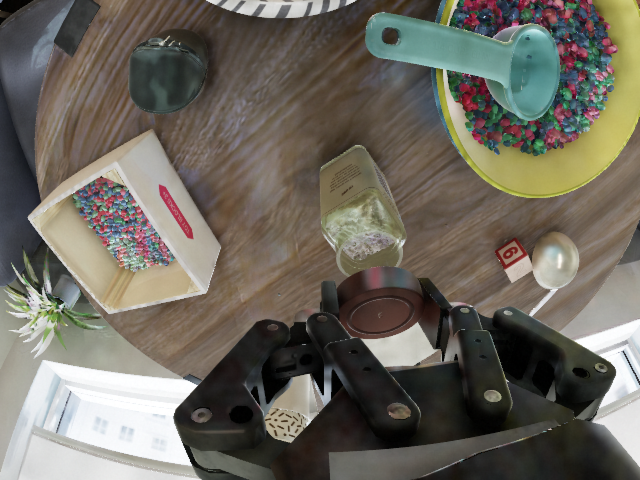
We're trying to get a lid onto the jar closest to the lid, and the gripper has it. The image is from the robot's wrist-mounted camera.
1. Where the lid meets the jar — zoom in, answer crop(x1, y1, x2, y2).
crop(280, 180, 460, 360)
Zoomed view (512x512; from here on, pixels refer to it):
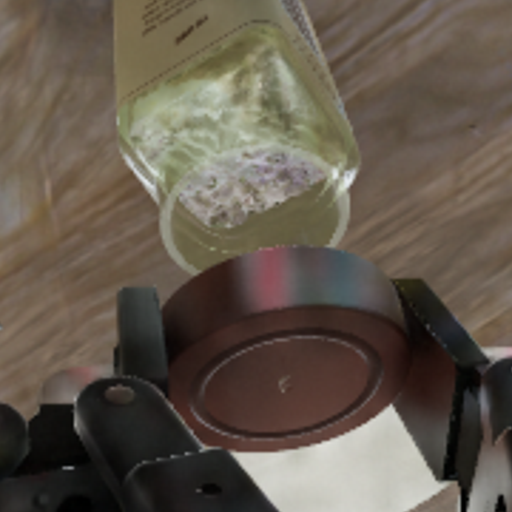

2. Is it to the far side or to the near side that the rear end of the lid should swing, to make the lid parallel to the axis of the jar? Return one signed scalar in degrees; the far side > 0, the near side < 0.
-5
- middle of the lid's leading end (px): [276, 330]
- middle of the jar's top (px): [256, 220]
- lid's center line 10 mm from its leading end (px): [284, 377]
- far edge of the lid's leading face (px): [288, 396]
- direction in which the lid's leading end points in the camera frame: [-0.03, -0.68, 0.73]
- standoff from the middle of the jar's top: 29.4 mm
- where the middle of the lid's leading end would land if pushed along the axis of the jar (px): [255, 220]
